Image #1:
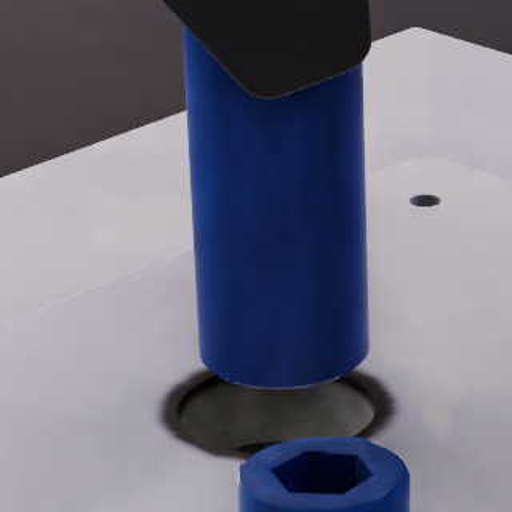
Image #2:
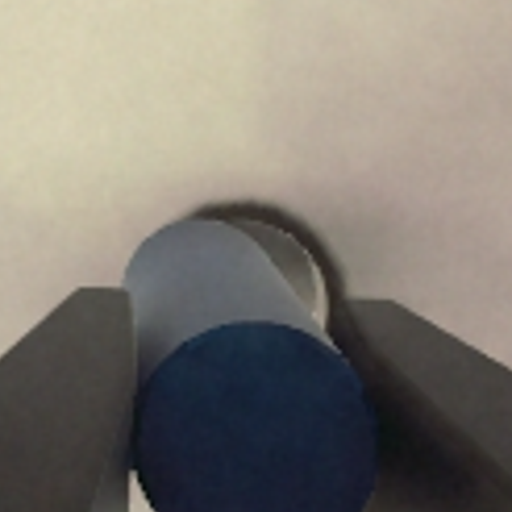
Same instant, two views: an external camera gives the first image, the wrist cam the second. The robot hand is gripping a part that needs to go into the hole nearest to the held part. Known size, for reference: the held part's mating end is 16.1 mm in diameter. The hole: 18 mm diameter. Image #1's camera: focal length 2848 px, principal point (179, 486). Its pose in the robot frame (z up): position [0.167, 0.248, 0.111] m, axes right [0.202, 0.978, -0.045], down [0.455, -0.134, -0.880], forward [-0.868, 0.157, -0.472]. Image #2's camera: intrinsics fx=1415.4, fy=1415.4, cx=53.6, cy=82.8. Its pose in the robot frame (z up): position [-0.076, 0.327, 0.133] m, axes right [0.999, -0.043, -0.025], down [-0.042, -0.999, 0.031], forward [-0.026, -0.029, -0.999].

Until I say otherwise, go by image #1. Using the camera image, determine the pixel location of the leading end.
(284, 354)

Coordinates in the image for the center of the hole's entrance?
(276, 407)

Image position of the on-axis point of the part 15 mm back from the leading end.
(278, 205)

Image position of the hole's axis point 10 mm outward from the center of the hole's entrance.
(273, 309)

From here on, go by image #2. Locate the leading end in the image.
(200, 299)

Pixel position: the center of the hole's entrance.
(237, 309)

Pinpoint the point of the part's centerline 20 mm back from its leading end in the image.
(218, 344)

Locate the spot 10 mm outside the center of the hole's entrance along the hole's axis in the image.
(249, 330)

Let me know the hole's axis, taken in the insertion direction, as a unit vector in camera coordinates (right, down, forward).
[0.02, -0.03, 1.00]

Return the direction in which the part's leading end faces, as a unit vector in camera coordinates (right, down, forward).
[0.03, -0.04, 1.00]

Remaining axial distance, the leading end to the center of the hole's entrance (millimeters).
3.3 mm

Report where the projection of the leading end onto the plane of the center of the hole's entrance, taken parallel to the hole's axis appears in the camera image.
(197, 293)

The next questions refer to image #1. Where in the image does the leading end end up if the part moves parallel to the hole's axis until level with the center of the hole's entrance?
(285, 387)

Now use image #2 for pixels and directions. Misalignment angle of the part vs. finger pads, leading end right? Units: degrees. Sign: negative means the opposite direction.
1

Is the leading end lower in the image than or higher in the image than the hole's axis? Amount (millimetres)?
1.6 mm higher

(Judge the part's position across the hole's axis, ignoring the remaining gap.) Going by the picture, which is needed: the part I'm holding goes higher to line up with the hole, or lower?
lower

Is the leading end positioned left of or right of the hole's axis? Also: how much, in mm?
4.0 mm left

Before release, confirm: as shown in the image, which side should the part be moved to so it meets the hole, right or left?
Right

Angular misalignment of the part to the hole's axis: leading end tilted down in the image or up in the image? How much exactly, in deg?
0°

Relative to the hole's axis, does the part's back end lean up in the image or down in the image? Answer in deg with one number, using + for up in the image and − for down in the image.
0

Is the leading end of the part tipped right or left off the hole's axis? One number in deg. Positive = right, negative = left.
0

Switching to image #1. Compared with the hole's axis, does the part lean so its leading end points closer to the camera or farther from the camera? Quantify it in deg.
0°
